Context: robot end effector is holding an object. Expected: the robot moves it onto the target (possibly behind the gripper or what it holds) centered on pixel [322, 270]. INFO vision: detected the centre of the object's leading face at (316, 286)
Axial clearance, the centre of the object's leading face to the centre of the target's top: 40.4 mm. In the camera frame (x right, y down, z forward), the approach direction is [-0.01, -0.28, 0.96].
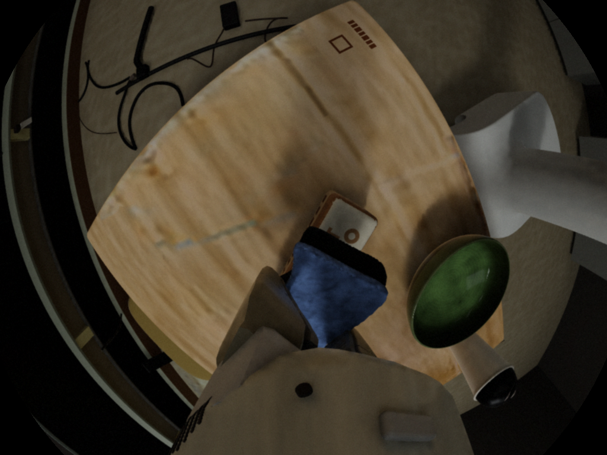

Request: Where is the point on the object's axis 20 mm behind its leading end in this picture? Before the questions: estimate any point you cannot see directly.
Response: (310, 299)
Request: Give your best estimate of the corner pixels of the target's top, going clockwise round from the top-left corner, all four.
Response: (337, 199), (378, 222), (309, 325), (271, 310)
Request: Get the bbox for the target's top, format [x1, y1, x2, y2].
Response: [271, 199, 378, 325]
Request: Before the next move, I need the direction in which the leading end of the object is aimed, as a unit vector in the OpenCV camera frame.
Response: [0.26, -0.33, 0.91]
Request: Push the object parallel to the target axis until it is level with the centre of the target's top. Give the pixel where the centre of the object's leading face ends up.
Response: (313, 266)
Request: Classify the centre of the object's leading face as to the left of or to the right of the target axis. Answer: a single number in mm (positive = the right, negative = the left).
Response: -8.1
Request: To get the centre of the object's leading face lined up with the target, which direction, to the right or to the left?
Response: Right
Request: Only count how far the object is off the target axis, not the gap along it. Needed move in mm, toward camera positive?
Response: -6.3 mm
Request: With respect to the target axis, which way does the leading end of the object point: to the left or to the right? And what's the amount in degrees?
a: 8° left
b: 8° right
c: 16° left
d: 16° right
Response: d
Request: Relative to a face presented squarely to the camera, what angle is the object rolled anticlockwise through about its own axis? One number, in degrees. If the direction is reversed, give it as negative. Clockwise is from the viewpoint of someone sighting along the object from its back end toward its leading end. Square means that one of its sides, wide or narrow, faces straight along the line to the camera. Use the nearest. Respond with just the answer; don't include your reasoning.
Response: -11
